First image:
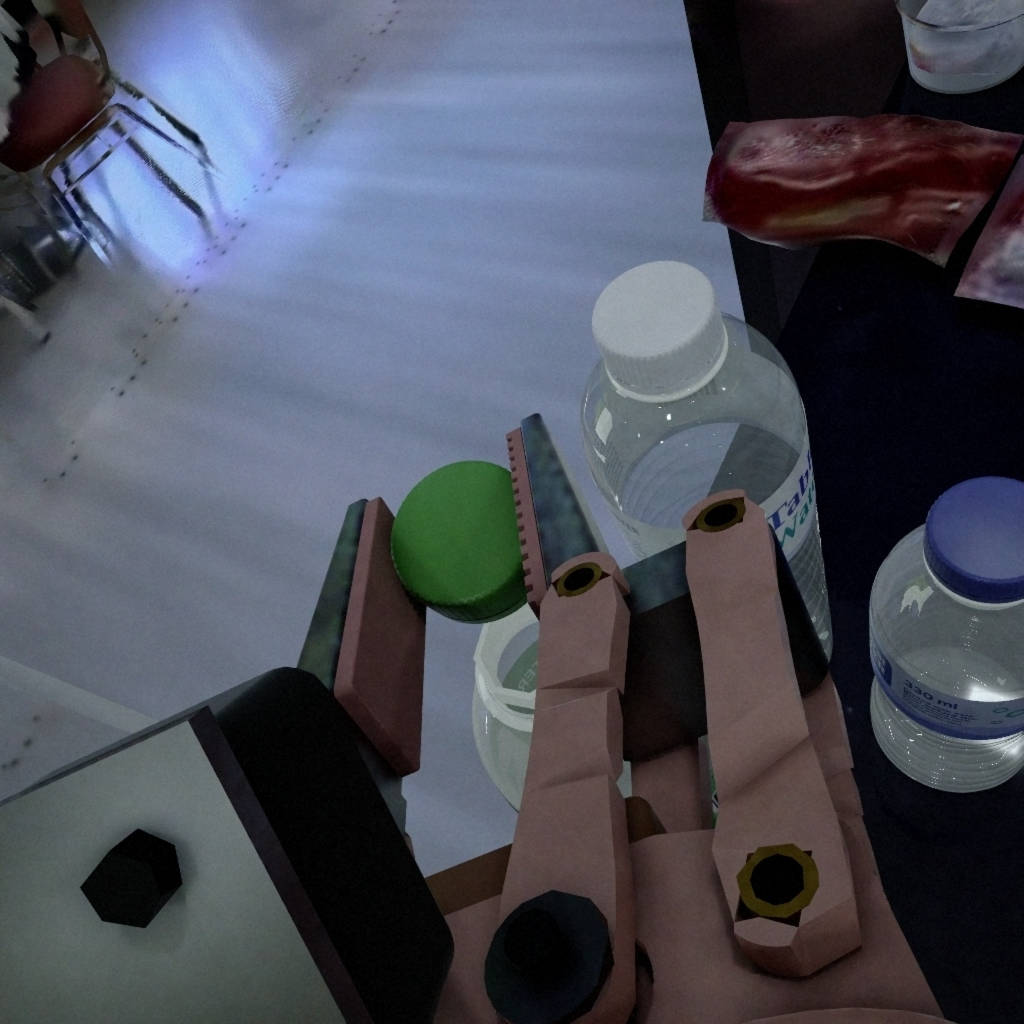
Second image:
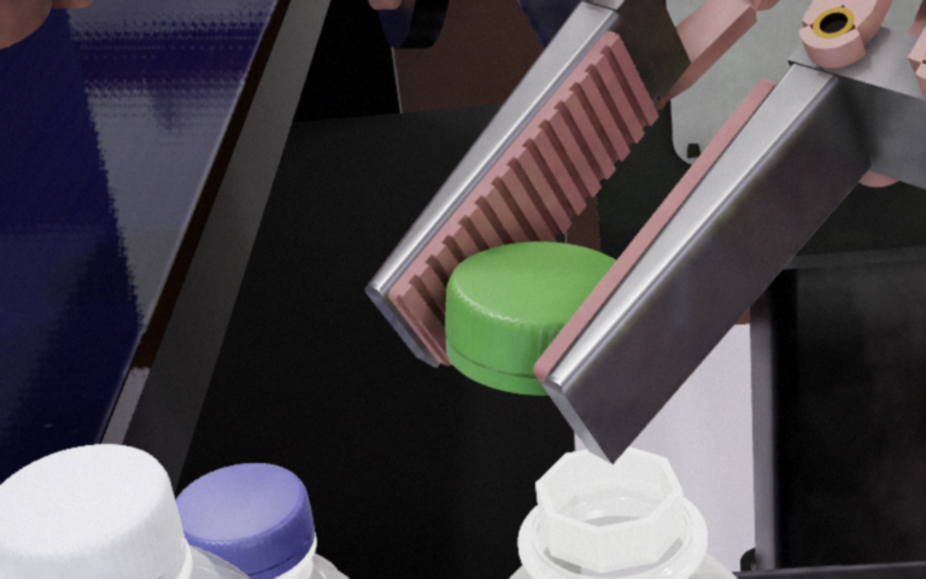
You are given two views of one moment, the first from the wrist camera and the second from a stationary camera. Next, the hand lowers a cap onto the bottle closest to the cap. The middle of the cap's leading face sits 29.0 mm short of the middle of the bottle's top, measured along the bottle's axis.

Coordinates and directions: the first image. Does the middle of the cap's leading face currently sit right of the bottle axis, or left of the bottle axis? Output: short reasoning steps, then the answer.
Leading end at (482, 550), bottle at (524, 646)
Gap along the axis ≈ 29.0 mm
Pushed straight on, it lands at (531, 607)
Its miss has a component of 6.7 px right
Scale that way ≈ 4.4 px/mm
Offset = 6.7 / 4.4 = 1.5 mm
=> Right
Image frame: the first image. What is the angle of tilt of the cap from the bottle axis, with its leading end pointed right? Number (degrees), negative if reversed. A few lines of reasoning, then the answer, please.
Leading end at (482, 550)
10 mm back along its center line: (461, 532)
If it were straight, that would be at (462, 526)
The difference has a component of 0.1 px left
At about 5.14 px/mm, that's 0.1 / 5.14 = 0.0 mm
Its top leans asin(0.0 / 10) = 0° that way
=> 0
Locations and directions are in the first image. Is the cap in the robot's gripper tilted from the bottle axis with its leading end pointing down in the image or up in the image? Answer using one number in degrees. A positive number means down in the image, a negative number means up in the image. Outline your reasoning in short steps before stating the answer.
Leading end at (482, 550)
10 mm back along its center line: (461, 532)
If it were straight, that would be at (462, 526)
The difference has a component of 6.0 px down in the image
At about 4.81 px/mm, that's 6.0 / 4.81 = 1.2 mm
Its top leans asin(1.2 / 10) = 7° that way, so its leading end points up in the image
=> -7
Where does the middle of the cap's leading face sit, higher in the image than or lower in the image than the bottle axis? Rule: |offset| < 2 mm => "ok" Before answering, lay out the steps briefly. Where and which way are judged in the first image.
Leading end at (482, 550), bottle at (524, 646)
Gap along the axis ≈ 29.0 mm
Pushed straight on, it lands at (531, 607)
Its miss has a component of 37.5 px up in the image
Scale that way ≈ 4.3 px/mm
Offset = 37.5 / 4.3 = 8.7 mm
=> Higher
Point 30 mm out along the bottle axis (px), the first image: (471, 590)
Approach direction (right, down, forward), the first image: [0.34, 0.47, 0.81]
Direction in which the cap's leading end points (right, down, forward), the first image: [0.34, 0.36, 0.87]
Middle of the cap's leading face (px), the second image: (541, 347)
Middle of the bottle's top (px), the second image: (608, 486)
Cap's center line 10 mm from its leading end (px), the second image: (543, 288)
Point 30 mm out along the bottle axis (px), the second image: (595, 328)
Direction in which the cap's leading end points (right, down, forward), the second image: [-0.01, 0.90, 0.44]
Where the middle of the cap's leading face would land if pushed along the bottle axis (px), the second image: (556, 500)
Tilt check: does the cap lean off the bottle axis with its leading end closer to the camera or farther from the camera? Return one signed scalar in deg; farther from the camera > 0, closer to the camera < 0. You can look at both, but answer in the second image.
-3
